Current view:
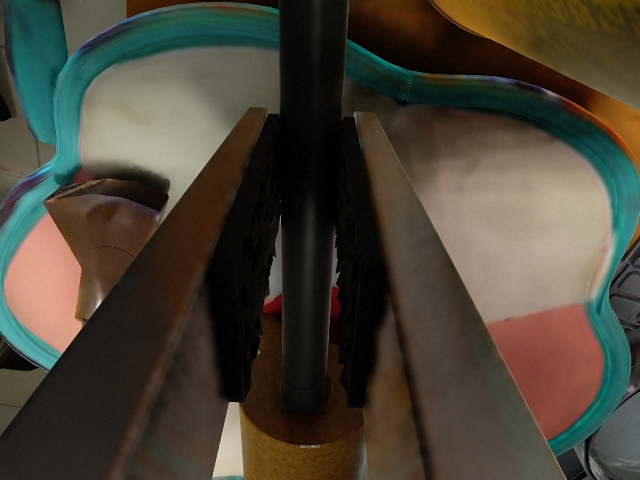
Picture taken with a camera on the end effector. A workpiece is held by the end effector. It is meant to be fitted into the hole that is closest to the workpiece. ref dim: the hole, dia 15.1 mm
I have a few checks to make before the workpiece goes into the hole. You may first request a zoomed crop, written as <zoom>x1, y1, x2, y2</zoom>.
<zoom>130, 240, 370, 480</zoom>
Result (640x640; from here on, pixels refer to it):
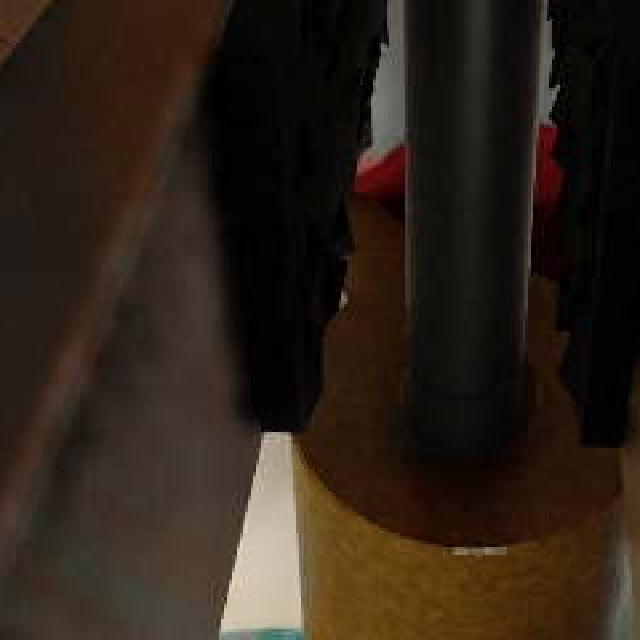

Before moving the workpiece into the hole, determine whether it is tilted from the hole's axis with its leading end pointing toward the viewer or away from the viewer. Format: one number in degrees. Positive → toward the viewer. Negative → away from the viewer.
-1.3

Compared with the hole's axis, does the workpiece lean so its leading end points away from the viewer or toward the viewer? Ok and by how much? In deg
Away, 1.3 deg

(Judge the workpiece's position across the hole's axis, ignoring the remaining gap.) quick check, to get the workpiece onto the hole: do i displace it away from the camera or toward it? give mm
away from the camera, 4.6 mm
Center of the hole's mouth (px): (471, 388)
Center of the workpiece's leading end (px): (463, 416)
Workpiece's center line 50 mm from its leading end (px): (474, 12)
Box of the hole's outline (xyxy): [400, 335, 541, 447]
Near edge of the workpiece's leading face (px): (461, 464)
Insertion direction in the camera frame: [-0.05, 0.85, 0.52]
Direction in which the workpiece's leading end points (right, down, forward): [-0.04, 0.84, 0.54]
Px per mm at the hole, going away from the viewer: 7.4
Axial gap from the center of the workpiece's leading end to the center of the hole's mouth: 1.1 mm
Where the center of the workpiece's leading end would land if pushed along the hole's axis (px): (463, 423)
